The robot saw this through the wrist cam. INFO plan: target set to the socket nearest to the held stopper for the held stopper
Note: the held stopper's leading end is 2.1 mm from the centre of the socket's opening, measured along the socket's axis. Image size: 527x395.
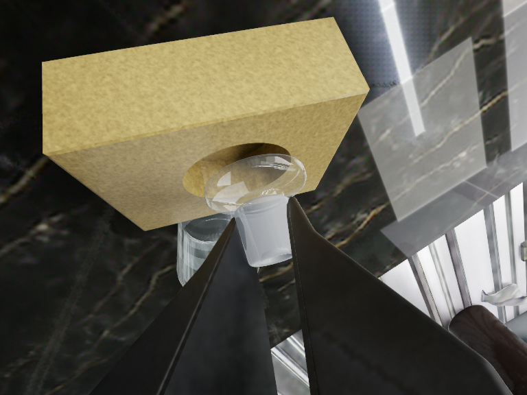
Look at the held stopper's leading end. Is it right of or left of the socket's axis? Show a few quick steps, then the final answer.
Leading end at (254, 180), socket at (238, 174)
Gap along the axis ≈ 2.1 mm
Pushed straight in, it lands at (252, 175)
Its miss has a component of 13.0 px right
Scale that way ≈ 2.7 px/mm
Offset = 13.0 / 2.7 = 4.8 mm
Final answer: Right

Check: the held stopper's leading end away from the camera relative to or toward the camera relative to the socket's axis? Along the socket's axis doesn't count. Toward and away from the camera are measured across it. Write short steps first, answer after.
Leading end at (254, 180), socket at (238, 174)
Gap along the axis ≈ 2.1 mm
Pushed straight in, it lands at (252, 175)
Its miss has a component of 4.4 px away from the camera
Scale that way ≈ 1.15 px/mm
Offset = 4.4 / 1.15 = 3.8 mm
Final answer: Away

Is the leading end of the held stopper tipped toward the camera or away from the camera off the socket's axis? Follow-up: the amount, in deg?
Away, 1°
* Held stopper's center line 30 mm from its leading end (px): (276, 257)
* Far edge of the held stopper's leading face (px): (258, 198)
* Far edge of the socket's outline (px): (245, 193)
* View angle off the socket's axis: 64°
